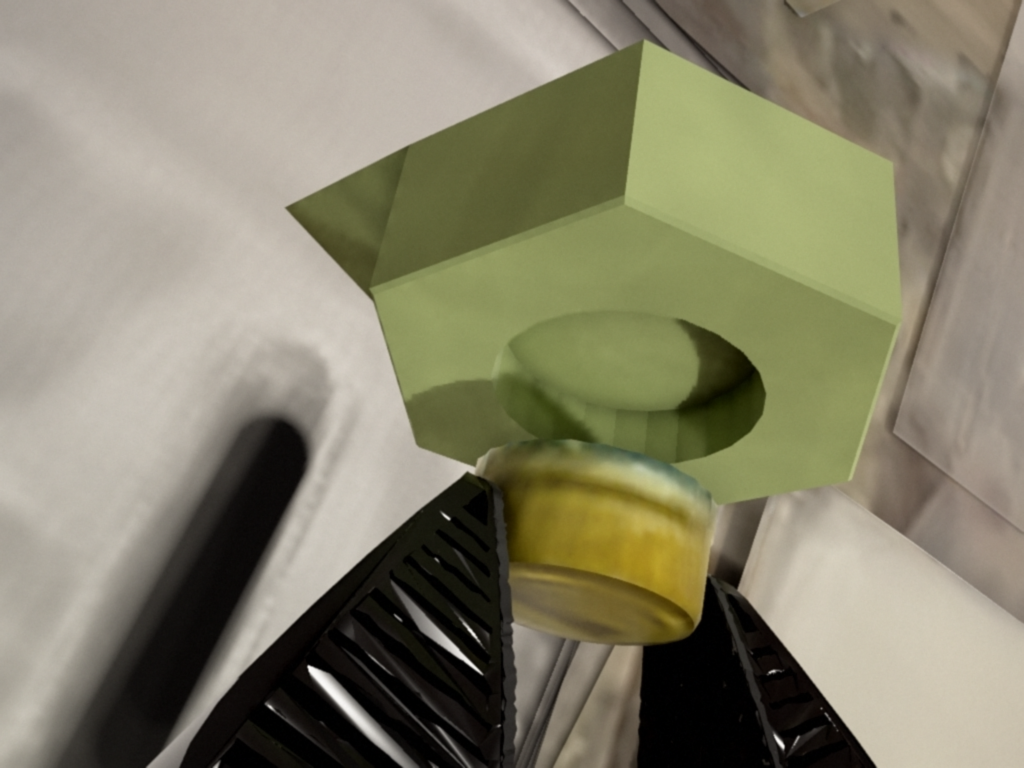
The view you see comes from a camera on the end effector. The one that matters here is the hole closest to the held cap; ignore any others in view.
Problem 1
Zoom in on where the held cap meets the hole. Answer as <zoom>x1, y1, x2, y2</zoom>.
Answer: <zoom>300, 160, 880, 740</zoom>
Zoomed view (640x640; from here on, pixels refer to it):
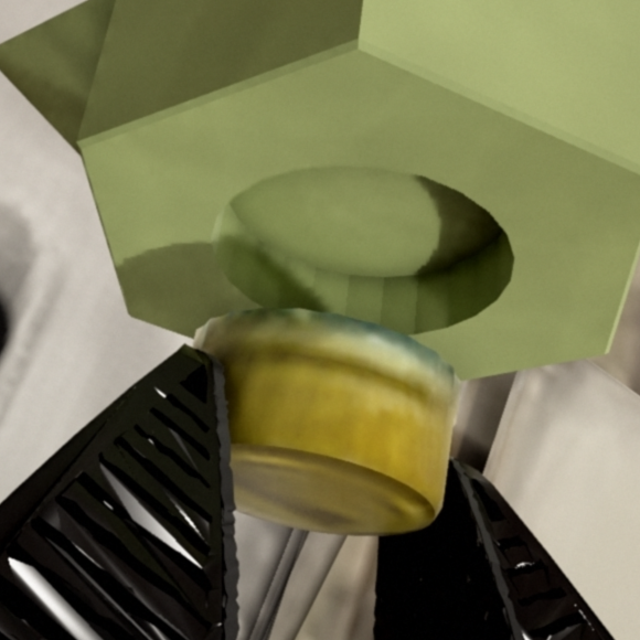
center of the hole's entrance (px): (360, 258)
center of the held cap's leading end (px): (324, 369)
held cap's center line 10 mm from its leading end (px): (308, 459)
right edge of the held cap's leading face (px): (461, 393)
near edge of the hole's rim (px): (371, 165)
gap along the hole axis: 11.7 mm
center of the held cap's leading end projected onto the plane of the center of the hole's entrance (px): (336, 276)
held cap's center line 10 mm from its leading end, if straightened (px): (314, 456)
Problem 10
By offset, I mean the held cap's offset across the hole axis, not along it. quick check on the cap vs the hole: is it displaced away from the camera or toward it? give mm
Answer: away from the camera, 3.9 mm
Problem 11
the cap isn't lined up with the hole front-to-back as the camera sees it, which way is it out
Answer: back, away from the camera
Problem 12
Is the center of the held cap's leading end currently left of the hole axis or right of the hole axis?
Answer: left
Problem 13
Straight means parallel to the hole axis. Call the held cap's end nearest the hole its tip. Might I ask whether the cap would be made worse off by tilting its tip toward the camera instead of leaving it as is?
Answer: Yes
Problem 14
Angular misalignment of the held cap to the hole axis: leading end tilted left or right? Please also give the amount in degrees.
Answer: right, 3.5°
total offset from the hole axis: 4.6 mm
